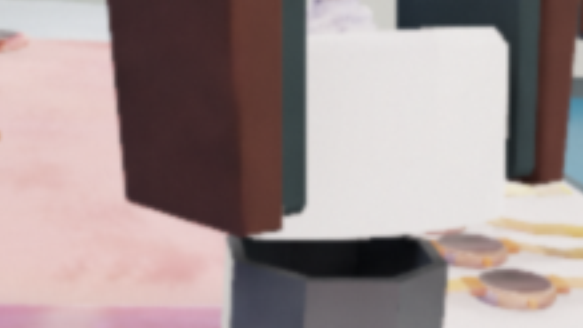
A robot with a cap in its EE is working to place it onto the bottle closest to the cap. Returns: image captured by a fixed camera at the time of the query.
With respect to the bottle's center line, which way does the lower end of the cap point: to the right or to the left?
Right
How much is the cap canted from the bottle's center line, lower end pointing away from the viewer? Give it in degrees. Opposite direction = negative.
-8
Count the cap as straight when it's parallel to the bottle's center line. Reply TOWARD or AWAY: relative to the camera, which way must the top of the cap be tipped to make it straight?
TOWARD
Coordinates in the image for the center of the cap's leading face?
(368, 219)
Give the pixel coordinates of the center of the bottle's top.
(335, 250)
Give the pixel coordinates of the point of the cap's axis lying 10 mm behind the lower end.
(362, 122)
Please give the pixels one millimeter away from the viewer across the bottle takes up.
2.7
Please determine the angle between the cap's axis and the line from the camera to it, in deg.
83
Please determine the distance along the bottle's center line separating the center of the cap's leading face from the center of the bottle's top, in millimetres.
3
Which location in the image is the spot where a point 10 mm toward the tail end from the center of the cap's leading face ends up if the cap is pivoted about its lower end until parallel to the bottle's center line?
(376, 124)
